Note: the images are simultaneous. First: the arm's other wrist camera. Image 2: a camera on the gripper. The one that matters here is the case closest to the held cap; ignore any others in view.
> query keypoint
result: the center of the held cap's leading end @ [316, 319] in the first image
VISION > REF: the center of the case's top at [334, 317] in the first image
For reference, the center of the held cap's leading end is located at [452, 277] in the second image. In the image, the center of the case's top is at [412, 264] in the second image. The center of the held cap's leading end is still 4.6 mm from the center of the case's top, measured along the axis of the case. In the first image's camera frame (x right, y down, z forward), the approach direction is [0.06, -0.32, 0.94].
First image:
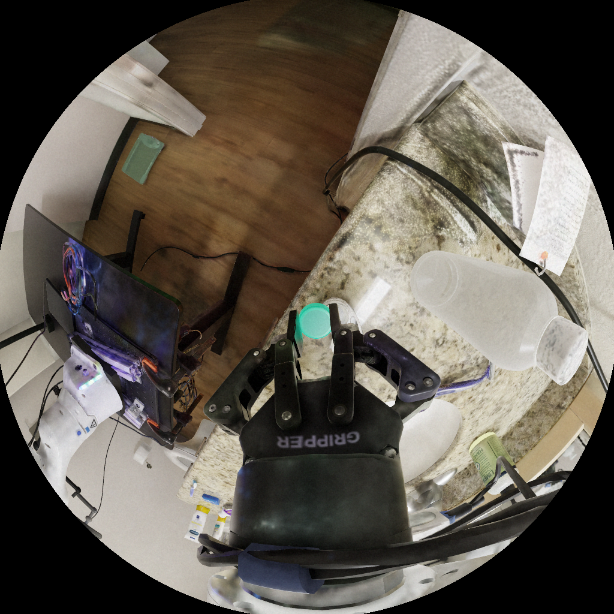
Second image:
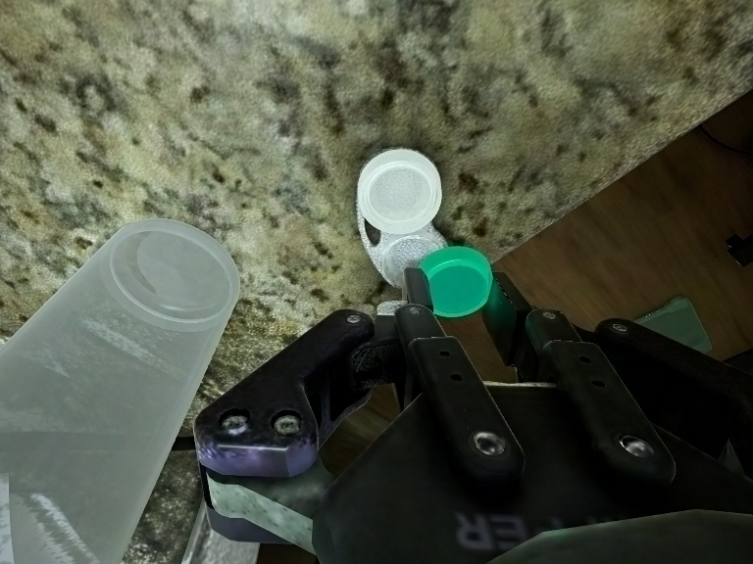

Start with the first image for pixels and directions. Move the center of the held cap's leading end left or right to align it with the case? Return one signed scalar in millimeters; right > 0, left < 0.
16.7

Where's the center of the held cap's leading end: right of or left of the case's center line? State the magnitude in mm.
16.7 mm left
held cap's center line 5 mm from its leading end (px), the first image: [316, 321]
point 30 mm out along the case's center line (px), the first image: [337, 331]
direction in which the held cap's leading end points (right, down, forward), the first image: [0.06, -0.33, 0.94]
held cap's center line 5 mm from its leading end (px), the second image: [454, 284]
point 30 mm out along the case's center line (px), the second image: [417, 313]
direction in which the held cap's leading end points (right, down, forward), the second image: [0.00, -0.62, 0.79]
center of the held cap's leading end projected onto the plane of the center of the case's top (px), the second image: [451, 270]
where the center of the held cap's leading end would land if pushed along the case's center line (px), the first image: [316, 317]

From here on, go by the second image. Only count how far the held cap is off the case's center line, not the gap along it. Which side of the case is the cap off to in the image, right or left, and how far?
Right, 15.4 mm

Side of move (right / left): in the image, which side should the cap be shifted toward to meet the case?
Left

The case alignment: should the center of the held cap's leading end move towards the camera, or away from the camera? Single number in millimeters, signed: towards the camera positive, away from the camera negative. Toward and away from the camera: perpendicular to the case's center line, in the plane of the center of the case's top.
6.5

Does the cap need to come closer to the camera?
Yes.
